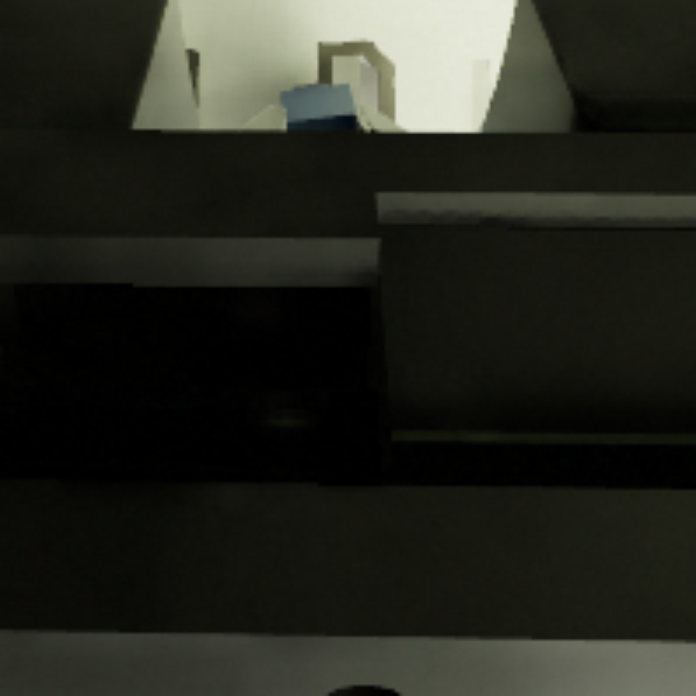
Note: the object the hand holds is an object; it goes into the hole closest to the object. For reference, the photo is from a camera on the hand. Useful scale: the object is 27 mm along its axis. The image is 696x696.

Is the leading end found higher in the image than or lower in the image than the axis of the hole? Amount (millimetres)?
Lower, 3 mm
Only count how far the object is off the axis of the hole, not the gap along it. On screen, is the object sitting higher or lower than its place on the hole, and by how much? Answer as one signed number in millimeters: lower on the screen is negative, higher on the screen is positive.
-3 mm
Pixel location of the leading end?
(319, 129)
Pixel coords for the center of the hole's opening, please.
(356, 105)
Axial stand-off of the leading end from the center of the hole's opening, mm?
4 mm
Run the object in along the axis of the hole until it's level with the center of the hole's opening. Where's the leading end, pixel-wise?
(312, 122)
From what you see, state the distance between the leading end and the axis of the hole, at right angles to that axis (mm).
9 mm
